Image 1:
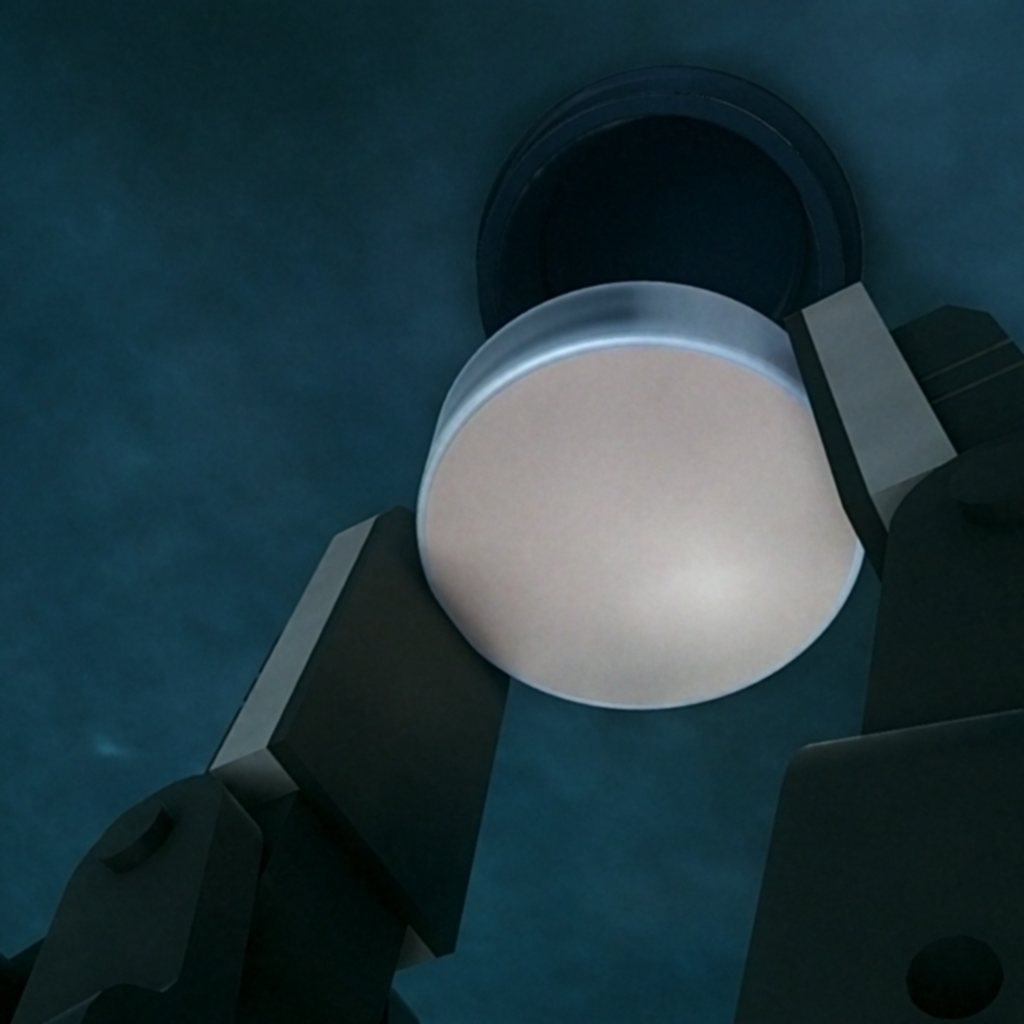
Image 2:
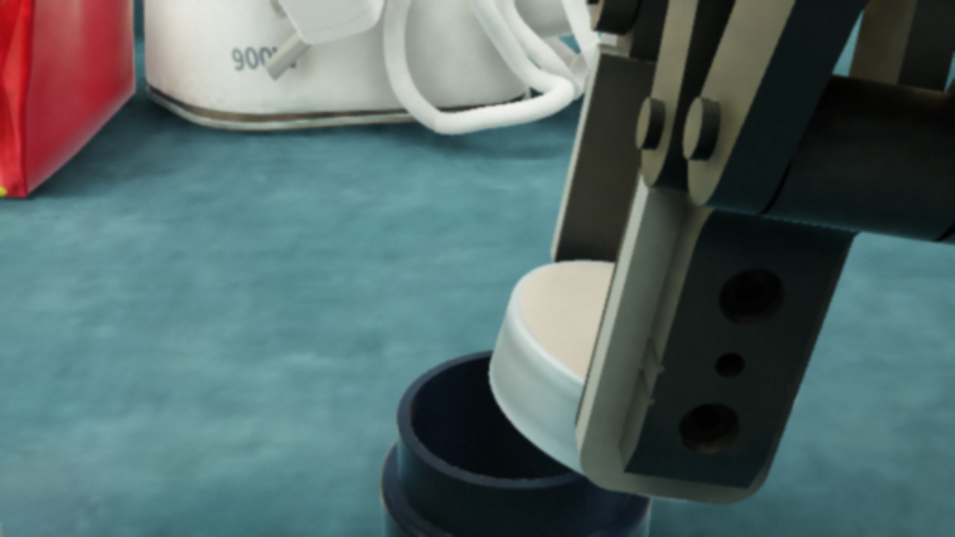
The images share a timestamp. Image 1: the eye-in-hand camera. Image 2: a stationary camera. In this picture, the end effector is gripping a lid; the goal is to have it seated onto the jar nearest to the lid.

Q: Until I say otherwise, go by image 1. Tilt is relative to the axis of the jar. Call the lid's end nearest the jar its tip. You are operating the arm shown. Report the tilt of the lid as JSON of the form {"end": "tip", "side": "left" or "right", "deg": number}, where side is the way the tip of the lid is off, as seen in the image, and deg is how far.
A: {"end": "tip", "side": "left", "deg": 7}
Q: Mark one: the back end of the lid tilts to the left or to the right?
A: right
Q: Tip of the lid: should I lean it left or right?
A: Right.
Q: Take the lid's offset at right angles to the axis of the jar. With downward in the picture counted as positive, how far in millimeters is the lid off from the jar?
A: +17.3 mm
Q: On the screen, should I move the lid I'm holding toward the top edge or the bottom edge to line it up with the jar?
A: top
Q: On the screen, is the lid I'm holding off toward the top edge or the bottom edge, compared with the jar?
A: bottom
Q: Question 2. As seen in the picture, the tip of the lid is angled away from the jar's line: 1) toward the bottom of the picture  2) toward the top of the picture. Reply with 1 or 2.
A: 2
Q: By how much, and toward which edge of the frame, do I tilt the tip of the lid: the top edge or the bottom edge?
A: 12° toward the bottom edge
